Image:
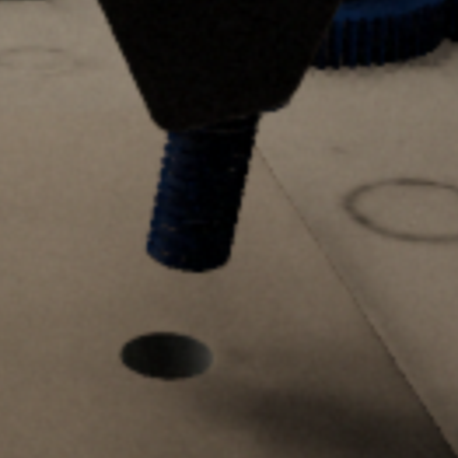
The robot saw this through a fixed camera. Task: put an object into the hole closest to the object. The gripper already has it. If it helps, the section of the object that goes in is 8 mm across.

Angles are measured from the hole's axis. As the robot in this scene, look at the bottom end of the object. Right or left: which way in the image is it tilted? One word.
left
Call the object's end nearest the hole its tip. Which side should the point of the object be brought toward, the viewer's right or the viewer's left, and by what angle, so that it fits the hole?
The viewer's right, 8.3°
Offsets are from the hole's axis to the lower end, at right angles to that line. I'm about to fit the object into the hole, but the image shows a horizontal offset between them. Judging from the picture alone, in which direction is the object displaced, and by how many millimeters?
Right, 1.7 mm.
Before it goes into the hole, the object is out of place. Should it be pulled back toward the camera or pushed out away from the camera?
Pushed out
